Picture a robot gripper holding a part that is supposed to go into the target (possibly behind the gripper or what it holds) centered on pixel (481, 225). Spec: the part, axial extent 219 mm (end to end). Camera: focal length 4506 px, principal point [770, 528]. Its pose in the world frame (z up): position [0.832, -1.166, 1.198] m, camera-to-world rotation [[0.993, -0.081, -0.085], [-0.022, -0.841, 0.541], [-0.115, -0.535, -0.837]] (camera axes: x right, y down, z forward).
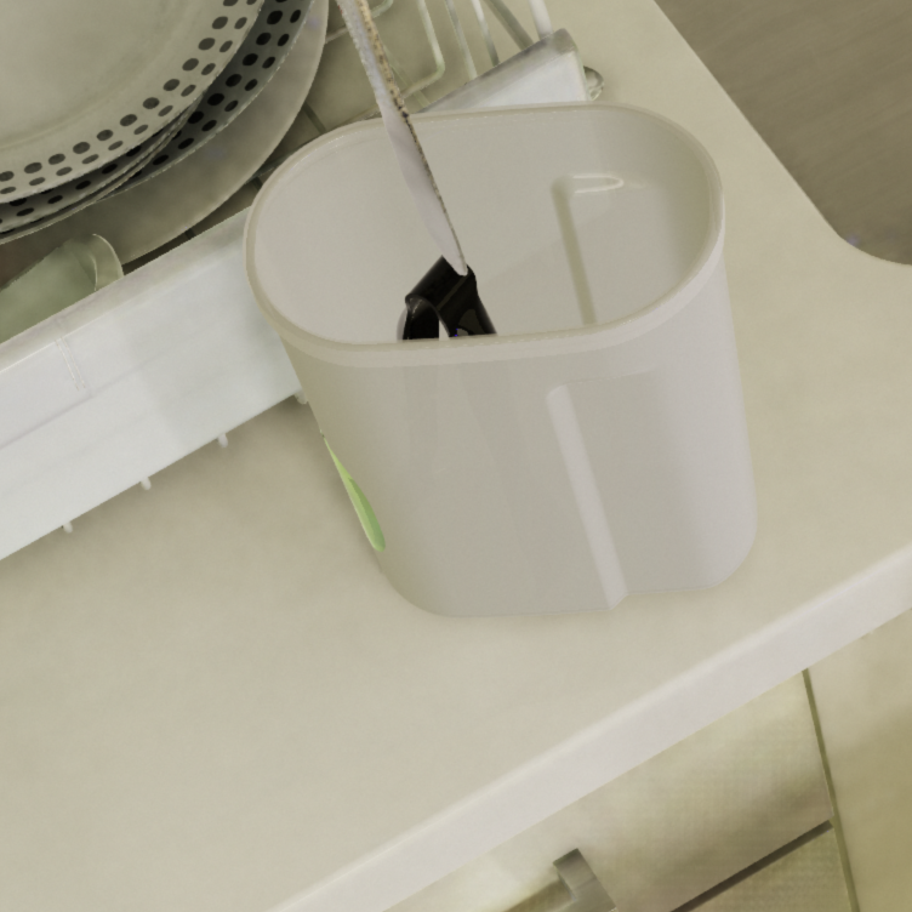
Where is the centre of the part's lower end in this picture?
[459, 272]
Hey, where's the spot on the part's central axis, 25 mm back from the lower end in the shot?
[444, 234]
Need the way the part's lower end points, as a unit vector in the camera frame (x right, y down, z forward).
[0.14, 0.47, 0.87]
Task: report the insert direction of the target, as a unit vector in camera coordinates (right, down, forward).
[0.12, 0.54, 0.84]
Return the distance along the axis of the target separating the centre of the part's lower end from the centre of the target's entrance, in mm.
2
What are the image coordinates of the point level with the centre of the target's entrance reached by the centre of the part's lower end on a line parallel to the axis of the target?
[460, 276]
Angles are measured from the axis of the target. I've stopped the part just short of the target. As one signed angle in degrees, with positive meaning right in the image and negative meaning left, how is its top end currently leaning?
-3°
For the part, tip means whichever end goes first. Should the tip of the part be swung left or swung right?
It should be swung left.
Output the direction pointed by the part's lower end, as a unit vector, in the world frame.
[0.03, 0.08, -1.00]
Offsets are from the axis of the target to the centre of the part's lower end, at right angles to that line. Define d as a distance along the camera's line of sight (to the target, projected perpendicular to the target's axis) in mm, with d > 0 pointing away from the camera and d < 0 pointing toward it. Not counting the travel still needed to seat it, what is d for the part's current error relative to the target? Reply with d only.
-19
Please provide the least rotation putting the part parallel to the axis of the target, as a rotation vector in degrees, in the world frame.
[-4, 2, 0]
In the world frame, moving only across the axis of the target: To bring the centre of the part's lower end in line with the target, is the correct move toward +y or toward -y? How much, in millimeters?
21 mm +y
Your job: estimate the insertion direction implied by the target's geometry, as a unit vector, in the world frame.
[0.00, 0.00, -1.00]
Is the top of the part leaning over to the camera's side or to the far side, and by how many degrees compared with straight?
To the camera's side, 4 degrees.
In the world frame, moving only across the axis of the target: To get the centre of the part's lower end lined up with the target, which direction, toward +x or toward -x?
+x
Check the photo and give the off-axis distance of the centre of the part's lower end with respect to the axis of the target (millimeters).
22
